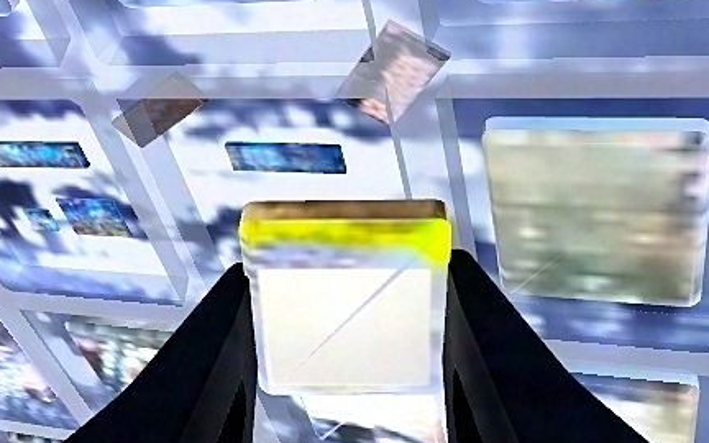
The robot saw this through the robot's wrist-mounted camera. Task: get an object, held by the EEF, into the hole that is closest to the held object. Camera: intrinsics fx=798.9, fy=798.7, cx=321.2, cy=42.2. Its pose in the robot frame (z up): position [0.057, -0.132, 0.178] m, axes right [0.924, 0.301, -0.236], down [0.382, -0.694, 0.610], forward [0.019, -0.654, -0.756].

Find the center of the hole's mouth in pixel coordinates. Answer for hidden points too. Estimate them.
(285,221)

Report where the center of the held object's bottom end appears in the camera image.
(348,287)

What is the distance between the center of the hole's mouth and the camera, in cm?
11.6 cm

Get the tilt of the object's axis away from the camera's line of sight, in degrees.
46°

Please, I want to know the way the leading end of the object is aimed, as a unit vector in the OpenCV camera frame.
[0.04, -0.49, 0.87]

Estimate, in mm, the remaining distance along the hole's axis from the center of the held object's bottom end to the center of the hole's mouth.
5.8 mm

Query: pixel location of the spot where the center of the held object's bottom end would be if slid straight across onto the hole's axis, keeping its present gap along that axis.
(274,254)

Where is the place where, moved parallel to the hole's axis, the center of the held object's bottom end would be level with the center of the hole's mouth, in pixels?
(357,253)

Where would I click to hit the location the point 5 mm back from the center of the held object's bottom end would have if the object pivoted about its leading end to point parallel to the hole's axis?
(340,319)

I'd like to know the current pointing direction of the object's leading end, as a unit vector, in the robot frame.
[-0.13, -0.22, -0.97]

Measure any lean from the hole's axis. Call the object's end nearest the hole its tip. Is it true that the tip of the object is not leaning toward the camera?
Yes

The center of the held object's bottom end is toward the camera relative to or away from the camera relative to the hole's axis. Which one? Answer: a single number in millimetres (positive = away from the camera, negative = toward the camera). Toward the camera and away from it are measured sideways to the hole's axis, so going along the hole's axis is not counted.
2.1

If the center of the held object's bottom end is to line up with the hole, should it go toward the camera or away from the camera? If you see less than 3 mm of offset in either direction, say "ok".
ok

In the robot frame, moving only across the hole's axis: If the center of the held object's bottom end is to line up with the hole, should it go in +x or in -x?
-x

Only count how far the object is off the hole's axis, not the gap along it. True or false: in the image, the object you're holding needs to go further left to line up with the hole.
True

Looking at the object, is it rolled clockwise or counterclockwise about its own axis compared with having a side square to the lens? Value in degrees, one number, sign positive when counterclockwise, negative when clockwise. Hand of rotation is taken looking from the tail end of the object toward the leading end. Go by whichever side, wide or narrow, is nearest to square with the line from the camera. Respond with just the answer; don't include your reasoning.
3

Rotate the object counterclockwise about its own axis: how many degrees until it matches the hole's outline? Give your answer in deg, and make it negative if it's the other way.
8

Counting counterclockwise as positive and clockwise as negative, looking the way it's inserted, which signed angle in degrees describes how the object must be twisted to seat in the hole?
8°

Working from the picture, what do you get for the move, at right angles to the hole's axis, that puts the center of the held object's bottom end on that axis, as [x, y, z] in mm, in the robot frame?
[-11.2, 0.6, 0.0]
